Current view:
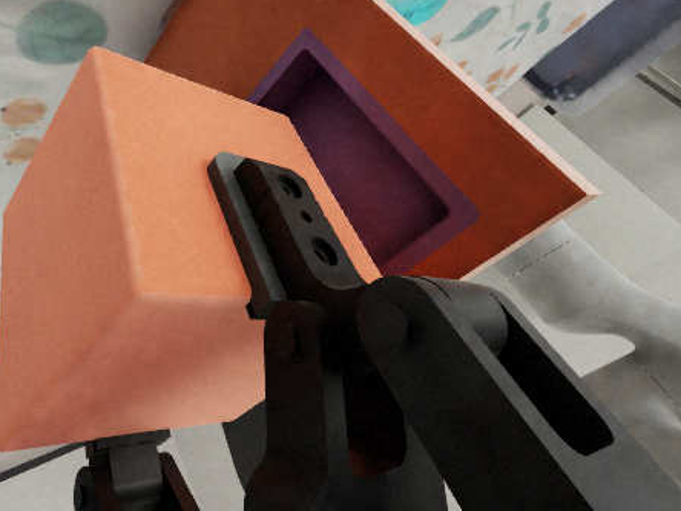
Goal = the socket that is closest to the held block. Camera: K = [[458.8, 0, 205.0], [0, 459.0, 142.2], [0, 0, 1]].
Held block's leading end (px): (262, 262)
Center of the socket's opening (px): (293, 192)
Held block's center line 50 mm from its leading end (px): (125, 246)
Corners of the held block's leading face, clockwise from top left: (288, 115), (403, 306), (234, 421), (182, 237)
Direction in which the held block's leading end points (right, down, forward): [0.80, 0.23, 0.55]
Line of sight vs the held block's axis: 46.7°
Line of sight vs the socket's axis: 34.6°
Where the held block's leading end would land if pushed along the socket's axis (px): (293, 256)
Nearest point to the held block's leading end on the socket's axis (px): (263, 192)
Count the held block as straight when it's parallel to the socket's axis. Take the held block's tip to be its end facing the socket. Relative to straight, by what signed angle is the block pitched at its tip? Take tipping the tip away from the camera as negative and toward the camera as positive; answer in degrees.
+7.4°
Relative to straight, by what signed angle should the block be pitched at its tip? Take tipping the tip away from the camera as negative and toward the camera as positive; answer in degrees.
-7.4°
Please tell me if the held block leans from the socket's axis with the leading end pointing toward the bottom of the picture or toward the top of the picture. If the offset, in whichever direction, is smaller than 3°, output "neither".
Down
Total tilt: 13.5°
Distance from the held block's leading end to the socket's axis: 23 mm
